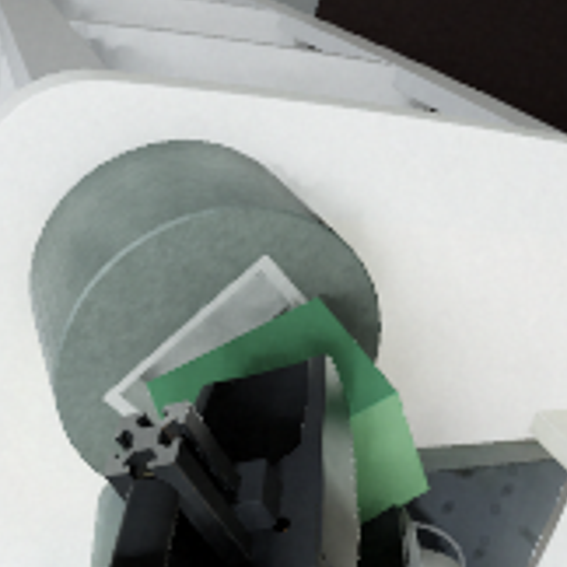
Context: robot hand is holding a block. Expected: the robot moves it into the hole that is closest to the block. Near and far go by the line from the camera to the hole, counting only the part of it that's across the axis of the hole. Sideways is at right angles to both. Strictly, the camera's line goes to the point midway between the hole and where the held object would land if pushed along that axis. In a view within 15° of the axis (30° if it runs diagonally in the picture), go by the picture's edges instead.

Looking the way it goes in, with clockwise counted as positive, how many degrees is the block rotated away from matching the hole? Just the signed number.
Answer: +17

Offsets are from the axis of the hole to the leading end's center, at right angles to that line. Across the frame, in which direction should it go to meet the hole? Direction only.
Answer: left

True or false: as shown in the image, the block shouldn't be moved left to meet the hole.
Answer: False
